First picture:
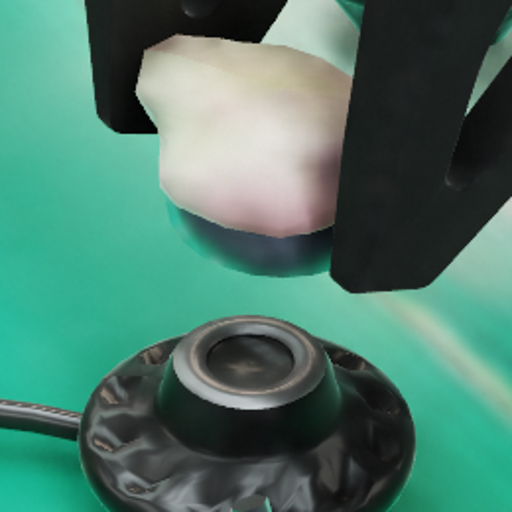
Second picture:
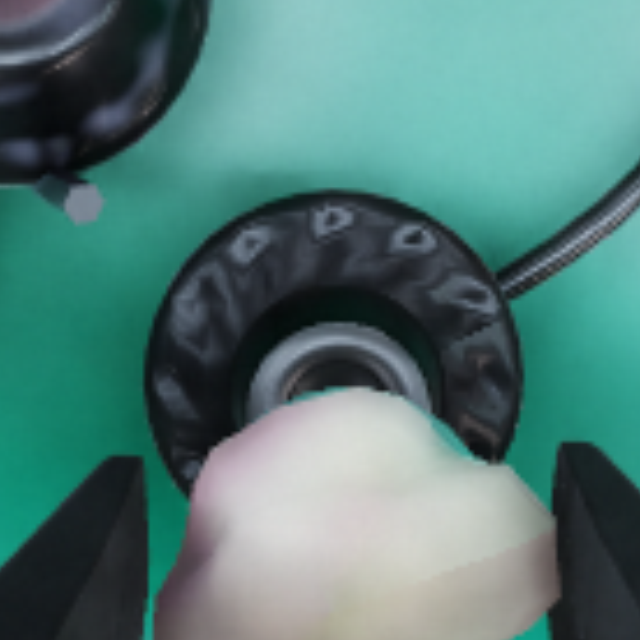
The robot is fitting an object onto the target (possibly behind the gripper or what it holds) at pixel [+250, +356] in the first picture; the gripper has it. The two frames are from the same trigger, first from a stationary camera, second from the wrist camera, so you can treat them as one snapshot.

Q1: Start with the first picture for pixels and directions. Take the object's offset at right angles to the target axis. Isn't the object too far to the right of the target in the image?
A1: Yes
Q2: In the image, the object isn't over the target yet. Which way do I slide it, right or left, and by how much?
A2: Left, 3 mm
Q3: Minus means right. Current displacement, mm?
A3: -3 mm
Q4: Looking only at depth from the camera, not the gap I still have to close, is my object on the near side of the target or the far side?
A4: It's on the far side.
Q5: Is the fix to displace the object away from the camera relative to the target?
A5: No
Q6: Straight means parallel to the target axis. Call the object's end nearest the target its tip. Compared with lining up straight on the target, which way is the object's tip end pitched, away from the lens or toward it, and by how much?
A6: Away from the lens, 5°
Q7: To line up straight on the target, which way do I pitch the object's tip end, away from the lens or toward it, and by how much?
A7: Toward the lens, 5°
